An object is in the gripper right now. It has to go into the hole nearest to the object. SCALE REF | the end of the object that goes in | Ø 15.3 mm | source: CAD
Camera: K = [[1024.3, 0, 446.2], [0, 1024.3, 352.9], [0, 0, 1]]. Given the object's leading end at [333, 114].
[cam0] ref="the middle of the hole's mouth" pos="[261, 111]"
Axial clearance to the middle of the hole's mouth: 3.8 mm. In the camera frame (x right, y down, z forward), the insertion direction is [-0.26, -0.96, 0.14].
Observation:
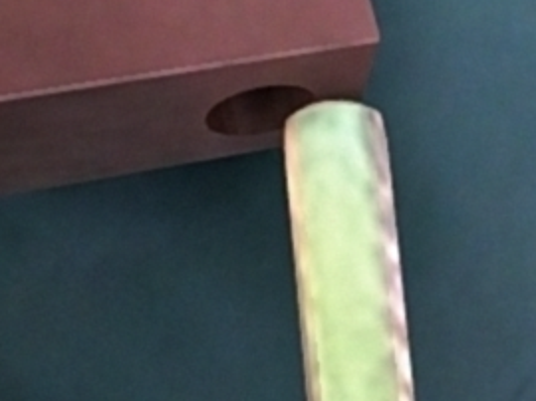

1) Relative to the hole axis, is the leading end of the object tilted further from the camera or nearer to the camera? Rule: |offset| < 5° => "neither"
neither

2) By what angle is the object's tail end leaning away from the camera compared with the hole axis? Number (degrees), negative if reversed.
2

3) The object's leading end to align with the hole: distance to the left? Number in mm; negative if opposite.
10.4

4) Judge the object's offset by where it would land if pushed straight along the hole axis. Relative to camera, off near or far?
Near

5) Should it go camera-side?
No.

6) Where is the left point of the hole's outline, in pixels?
[205, 124]

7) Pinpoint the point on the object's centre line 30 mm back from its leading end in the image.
[352, 307]

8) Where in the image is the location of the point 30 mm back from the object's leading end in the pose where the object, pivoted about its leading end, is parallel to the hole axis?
[382, 300]

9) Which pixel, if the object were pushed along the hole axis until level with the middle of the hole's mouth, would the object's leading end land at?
[326, 91]
